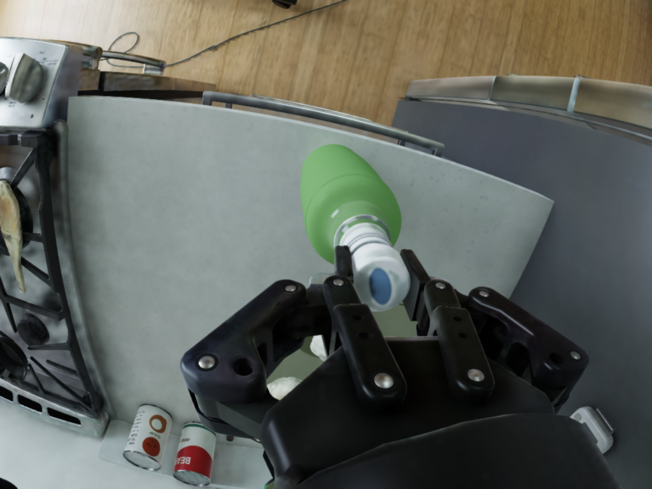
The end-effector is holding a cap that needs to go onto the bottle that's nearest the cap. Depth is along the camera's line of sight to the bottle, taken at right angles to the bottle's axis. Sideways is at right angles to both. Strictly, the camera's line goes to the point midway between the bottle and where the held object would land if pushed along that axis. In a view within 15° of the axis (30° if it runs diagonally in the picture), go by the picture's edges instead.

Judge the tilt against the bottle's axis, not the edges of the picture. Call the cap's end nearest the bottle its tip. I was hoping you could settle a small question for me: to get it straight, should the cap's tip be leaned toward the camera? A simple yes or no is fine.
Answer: Yes
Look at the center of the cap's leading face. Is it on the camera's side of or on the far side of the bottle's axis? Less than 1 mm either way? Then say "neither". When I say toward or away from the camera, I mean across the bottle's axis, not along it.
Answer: Far side
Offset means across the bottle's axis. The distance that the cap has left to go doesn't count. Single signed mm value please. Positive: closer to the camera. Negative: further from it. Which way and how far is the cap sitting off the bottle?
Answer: -3
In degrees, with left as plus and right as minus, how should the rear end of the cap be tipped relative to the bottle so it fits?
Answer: -3°
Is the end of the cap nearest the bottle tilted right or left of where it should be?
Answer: right
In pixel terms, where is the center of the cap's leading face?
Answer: (375, 270)
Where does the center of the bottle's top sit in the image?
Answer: (371, 262)
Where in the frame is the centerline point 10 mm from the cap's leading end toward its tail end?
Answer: (378, 279)
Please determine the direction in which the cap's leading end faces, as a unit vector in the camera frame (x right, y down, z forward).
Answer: [-0.01, -0.39, 0.92]
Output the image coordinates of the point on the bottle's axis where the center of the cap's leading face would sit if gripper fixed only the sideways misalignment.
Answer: (372, 265)
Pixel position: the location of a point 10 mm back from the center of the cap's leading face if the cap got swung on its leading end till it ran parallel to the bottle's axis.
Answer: (379, 280)
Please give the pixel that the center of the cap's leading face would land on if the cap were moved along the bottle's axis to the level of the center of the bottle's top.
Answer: (373, 266)
